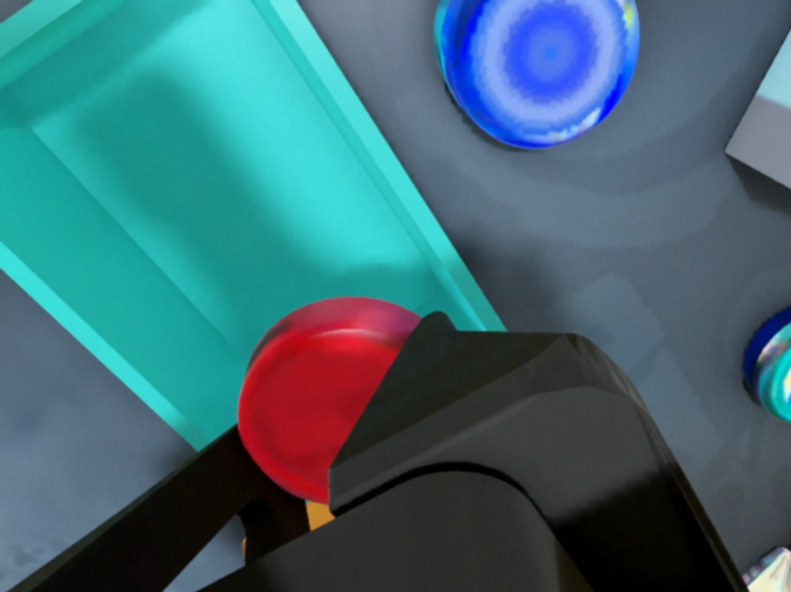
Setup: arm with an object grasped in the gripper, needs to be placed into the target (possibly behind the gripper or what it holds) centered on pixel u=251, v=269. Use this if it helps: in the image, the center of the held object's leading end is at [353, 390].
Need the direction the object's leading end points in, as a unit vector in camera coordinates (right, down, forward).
[-0.10, -0.49, 0.87]
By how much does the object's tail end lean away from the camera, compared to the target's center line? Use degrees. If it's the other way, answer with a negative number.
-1
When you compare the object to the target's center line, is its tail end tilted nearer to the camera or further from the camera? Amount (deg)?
nearer, 1°
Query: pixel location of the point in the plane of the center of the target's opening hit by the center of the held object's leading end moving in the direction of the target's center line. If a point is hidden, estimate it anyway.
[335, 311]
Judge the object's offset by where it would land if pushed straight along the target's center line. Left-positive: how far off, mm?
-15 mm
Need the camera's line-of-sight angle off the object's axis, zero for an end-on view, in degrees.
33°
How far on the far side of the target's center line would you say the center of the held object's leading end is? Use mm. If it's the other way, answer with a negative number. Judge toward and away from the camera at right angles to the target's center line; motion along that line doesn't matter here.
11
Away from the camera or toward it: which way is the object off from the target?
away
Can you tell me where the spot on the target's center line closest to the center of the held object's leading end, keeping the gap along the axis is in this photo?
[254, 345]
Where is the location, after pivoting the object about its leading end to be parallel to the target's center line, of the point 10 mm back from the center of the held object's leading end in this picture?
[361, 425]
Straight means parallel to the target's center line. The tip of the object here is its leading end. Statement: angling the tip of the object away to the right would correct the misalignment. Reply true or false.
false
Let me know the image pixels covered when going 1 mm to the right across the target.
5.5
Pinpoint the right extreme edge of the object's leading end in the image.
[458, 381]
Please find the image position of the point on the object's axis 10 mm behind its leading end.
[353, 425]
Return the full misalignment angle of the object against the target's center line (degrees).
7°
